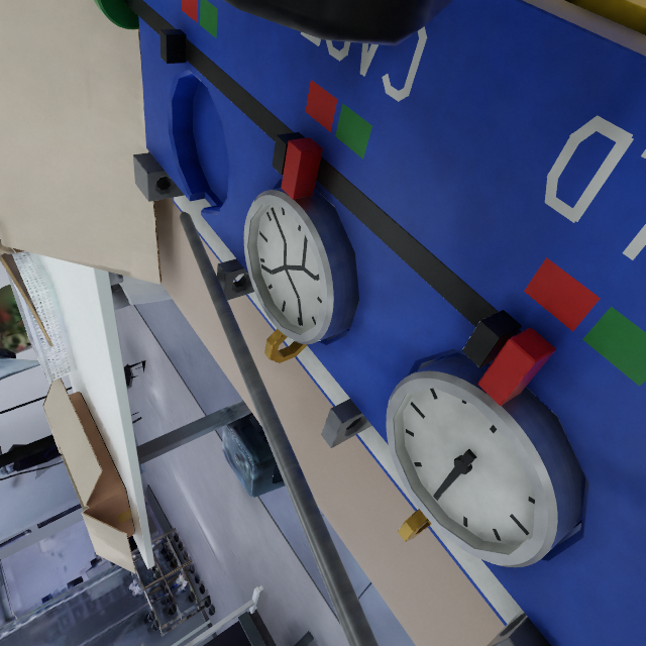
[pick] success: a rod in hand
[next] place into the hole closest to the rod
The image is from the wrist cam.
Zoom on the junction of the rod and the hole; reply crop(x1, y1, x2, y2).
crop(130, 140, 260, 270)
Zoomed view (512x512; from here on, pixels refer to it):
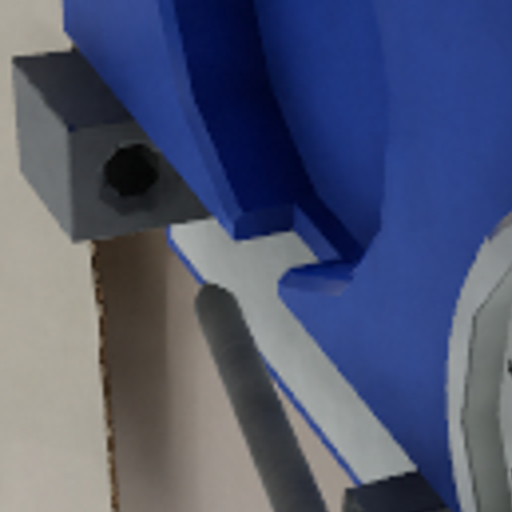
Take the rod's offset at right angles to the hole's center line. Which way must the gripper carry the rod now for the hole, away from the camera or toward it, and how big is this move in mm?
Toward the camera, 8.1 mm.
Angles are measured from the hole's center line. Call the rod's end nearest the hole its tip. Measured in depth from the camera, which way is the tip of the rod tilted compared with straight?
Away from the camera
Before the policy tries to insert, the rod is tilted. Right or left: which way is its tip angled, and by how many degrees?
Right, 7 degrees
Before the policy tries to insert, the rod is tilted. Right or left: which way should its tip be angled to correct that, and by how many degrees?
Left, 7 degrees
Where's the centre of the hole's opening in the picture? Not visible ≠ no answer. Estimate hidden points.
(137, 177)
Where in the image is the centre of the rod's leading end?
(208, 288)
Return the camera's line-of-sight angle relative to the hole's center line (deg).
38
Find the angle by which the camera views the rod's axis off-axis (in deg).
26
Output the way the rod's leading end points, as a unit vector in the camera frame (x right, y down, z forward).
[-0.38, -0.59, 0.71]
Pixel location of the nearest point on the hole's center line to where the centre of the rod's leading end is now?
(183, 235)
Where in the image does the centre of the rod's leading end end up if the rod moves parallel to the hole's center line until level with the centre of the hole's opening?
(163, 230)
